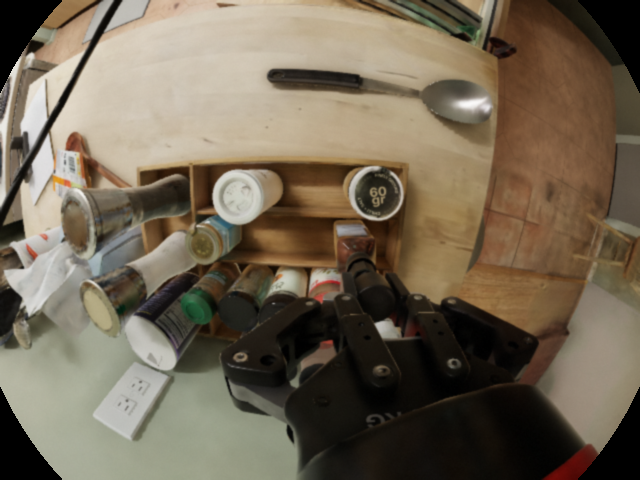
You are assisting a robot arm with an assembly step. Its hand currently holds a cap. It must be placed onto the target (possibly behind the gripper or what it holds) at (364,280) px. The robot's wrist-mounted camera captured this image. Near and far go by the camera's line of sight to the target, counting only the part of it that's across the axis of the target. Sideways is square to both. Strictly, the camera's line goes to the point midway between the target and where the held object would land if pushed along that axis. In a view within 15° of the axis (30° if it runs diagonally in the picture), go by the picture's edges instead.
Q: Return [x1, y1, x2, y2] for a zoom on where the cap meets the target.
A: [330, 220, 430, 320]
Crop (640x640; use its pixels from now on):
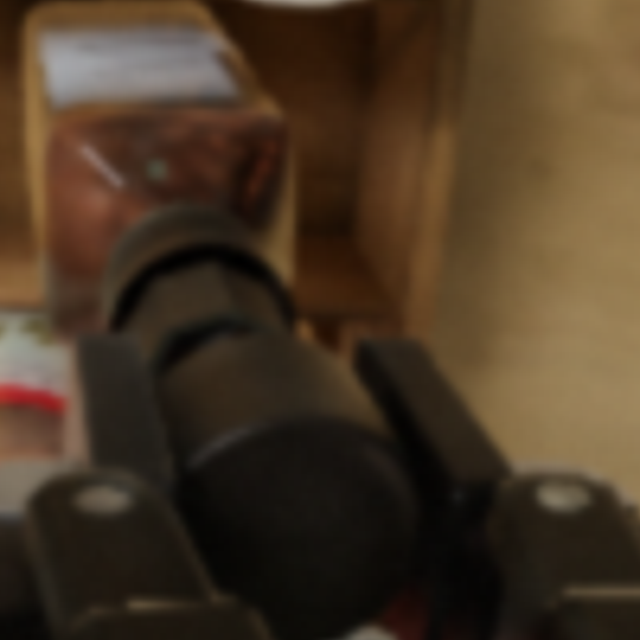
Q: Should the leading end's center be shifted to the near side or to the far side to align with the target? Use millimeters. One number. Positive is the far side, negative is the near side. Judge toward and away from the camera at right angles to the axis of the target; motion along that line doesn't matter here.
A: +8
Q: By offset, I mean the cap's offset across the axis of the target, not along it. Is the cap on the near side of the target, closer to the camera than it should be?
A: Yes
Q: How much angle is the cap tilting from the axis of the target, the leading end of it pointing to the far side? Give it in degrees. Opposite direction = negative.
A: 0
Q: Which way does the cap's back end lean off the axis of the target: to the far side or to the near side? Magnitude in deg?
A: 0°
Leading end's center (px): (253, 446)
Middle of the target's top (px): (219, 388)
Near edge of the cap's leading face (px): (216, 340)
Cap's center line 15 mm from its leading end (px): (279, 518)
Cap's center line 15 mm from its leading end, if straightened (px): (278, 519)
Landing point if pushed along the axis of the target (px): (212, 330)
